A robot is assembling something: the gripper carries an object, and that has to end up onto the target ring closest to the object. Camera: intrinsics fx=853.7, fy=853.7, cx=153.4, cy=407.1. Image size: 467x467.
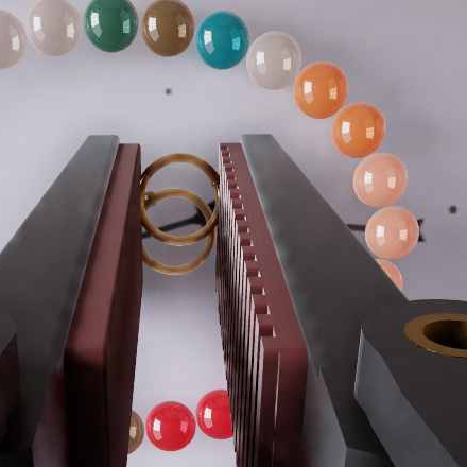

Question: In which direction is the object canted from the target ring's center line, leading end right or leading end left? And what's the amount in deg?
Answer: right, 5°
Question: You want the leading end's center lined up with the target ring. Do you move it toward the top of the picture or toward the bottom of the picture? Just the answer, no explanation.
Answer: down
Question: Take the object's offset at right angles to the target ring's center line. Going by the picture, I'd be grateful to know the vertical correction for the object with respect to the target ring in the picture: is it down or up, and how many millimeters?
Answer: Down, 4.2 mm
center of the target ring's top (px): x=173, y=229
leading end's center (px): x=182, y=198
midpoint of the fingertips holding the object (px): x=179, y=221
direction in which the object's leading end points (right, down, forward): [0.02, -0.24, 0.97]
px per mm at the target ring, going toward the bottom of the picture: 6.9
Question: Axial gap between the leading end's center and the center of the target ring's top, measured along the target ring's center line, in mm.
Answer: Unclear from nearly end-on: roughly 0 to 11 mm. A side view would help.
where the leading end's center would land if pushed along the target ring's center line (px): x=179, y=200
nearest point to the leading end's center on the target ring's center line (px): x=175, y=229
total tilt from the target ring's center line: 6°
